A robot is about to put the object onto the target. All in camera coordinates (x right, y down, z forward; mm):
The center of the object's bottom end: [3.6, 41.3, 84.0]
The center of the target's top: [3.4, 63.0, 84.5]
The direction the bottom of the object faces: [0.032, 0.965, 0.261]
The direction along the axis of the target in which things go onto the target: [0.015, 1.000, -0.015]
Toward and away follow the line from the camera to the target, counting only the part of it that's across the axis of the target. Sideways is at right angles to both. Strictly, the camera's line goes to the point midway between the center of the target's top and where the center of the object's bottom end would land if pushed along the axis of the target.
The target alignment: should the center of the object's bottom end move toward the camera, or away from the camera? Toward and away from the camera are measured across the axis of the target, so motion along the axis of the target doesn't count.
away
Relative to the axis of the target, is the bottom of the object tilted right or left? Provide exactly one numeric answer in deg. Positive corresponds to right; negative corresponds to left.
1
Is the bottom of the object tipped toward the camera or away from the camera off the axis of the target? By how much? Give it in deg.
away, 16°
